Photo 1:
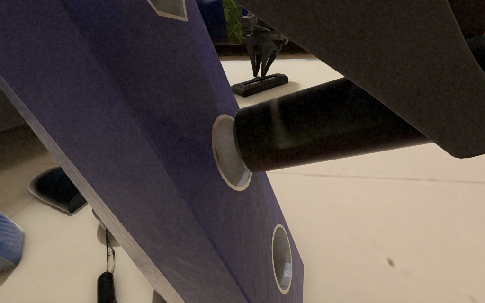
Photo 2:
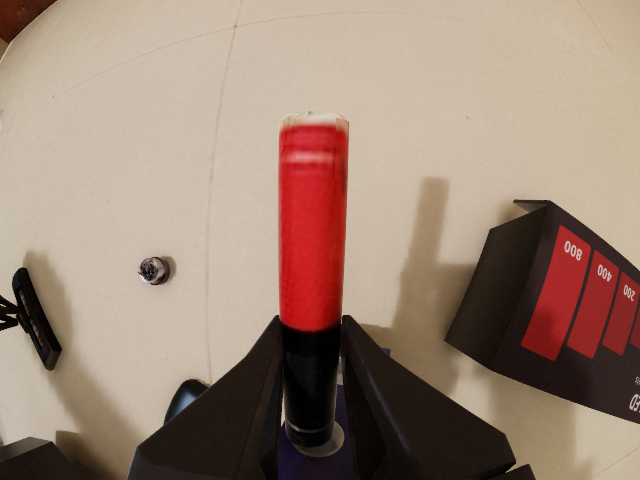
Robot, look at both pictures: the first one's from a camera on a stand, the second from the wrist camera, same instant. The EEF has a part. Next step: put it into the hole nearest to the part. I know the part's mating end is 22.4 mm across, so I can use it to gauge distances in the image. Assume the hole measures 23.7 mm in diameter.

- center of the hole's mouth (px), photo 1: (235, 151)
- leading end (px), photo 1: (244, 142)
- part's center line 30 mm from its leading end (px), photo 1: (338, 119)
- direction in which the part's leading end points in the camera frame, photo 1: [-0.92, 0.20, 0.34]
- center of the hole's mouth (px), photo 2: (317, 435)
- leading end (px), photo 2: (309, 431)
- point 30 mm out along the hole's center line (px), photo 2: (322, 396)
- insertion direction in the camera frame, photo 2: [-0.08, 0.95, 0.30]
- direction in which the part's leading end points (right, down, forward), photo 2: [-0.02, 0.98, 0.22]
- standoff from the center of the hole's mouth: 3 mm
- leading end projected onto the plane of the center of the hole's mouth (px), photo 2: (309, 434)
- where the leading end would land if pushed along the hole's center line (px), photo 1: (237, 144)
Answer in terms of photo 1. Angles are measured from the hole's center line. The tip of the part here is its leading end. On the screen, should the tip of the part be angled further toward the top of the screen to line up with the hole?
No
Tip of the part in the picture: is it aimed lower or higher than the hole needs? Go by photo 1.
higher
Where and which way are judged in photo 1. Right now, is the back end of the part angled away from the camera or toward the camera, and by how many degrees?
Away from the camera, 5.6 degrees
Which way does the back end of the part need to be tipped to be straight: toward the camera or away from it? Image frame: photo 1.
The back end needs to be tipped toward the camera.
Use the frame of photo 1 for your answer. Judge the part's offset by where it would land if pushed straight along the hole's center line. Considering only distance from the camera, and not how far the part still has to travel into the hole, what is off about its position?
It is too far from the camera
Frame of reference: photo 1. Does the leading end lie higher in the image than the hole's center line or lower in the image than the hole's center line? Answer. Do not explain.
higher
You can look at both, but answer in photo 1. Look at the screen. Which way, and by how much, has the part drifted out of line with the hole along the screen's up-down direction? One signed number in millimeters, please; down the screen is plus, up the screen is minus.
-2 mm
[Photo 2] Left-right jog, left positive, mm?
-4 mm
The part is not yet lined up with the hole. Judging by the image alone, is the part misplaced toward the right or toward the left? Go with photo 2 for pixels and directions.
Toward the left
